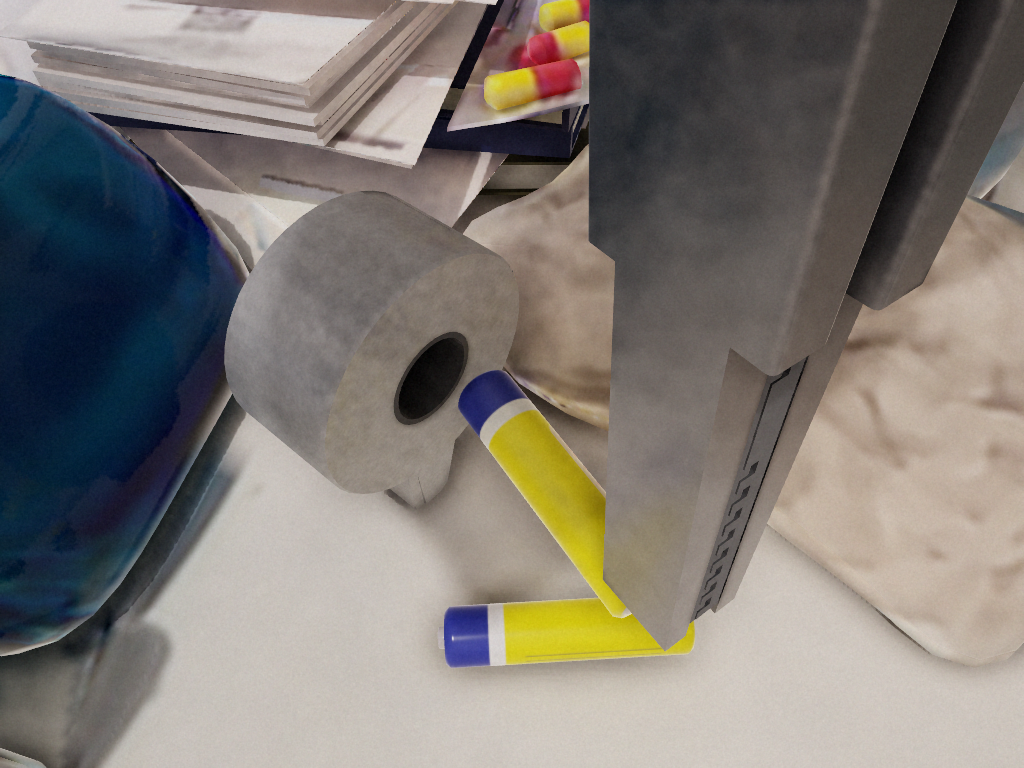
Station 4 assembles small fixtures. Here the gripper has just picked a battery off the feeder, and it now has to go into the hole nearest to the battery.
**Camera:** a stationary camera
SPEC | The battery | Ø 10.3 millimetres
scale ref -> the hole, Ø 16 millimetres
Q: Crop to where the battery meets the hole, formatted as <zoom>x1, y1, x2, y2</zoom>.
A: <zoom>330, 260, 680, 610</zoom>
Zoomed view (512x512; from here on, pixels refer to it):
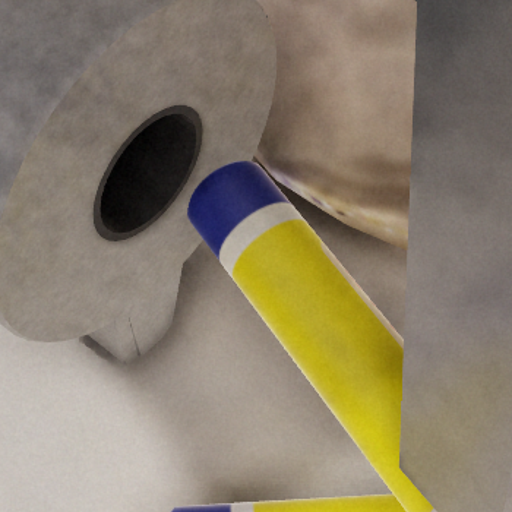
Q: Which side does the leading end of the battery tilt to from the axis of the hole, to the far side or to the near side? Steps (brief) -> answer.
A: If it were straight, the battery would be seen about 65° from end-on
It's seen about 59° from end-on
Its tail end leans 65 - 59 = 6° to the near side, so its leading end points to the far side
So: far side
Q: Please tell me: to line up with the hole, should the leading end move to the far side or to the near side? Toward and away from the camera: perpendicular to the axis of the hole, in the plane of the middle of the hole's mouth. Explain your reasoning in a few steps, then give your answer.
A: Leading end at (216, 182), hole at (150, 174)
Gap along the axis ≈ 6.7 mm
Pushed straight in, it lands at (173, 153)
Its miss has a component of 7.6 px to the far side
Scale that way ≈ 4.05 px/mm
Offset = 7.6 / 4.05 = 1.9 mm
So: near side
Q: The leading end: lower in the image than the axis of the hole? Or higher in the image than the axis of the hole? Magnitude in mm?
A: 3.6 mm higher
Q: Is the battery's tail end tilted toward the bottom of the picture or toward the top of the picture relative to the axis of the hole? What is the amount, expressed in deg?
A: 15° down
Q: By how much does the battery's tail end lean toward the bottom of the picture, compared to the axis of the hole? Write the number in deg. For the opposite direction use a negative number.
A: 15
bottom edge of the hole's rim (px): (110, 231)
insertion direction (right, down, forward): [-0.77, -0.50, 0.39]
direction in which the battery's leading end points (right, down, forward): [-0.55, -0.68, 0.48]
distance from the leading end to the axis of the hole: 4.0 mm
